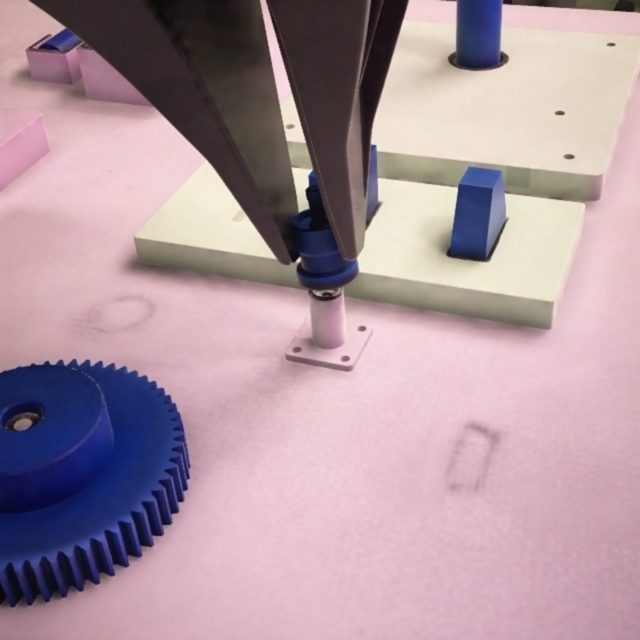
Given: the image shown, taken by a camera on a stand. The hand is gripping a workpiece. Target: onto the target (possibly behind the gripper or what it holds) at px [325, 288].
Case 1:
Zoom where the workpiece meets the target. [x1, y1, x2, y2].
[210, 170, 400, 360]
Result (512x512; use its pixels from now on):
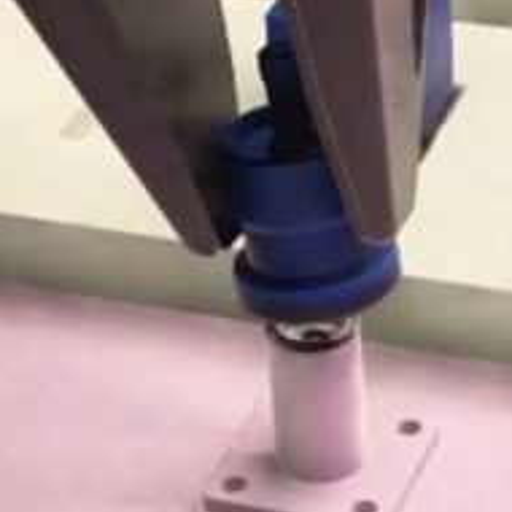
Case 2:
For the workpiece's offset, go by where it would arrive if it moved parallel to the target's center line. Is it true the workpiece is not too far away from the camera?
Yes
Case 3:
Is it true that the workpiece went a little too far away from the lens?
No
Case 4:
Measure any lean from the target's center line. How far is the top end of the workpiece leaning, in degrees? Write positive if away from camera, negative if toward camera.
+8°
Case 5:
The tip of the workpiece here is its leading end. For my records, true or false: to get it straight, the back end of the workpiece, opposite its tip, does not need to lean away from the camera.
True
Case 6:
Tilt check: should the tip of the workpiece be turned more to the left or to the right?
left
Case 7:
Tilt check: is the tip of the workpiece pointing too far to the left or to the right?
right
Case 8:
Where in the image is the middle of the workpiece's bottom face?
[319, 287]
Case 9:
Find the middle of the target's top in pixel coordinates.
[312, 320]
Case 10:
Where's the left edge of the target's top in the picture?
[263, 324]
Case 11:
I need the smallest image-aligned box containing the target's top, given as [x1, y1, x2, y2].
[264, 293, 359, 348]
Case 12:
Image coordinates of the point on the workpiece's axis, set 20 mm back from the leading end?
[281, 70]
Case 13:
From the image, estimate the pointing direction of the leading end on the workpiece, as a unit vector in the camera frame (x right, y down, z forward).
[0.16, 0.86, 0.48]
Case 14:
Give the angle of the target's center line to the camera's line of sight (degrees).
55°
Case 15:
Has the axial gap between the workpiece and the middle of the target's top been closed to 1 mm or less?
No
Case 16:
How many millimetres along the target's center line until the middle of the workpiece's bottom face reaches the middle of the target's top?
6.5 mm
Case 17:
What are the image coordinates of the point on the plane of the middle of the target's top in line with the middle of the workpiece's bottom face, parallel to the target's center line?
[323, 349]
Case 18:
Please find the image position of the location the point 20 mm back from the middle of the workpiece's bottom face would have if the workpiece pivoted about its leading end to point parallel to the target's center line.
[304, 82]
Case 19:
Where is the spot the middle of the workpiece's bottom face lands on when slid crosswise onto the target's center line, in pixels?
[307, 258]
